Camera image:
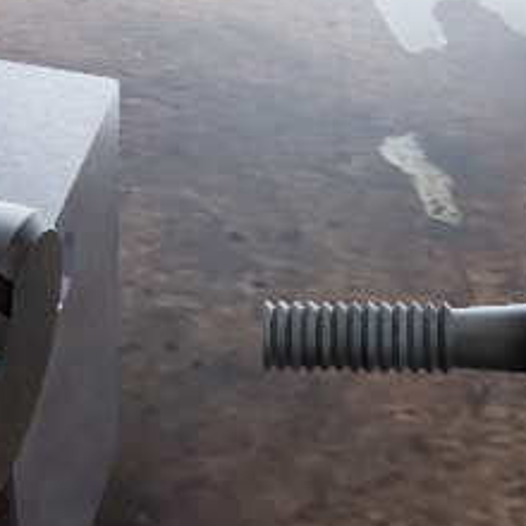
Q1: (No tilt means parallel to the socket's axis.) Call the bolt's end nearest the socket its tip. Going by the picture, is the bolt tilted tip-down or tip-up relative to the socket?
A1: tip-down
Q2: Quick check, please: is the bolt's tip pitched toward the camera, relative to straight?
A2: No
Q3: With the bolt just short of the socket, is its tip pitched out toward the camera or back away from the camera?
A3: Back away from the camera
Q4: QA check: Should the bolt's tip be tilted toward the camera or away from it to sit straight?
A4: The tip should be tilted 4° toward the camera.
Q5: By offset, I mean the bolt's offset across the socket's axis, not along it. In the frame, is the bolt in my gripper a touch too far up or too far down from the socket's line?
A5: down
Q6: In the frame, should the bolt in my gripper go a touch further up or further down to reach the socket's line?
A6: up
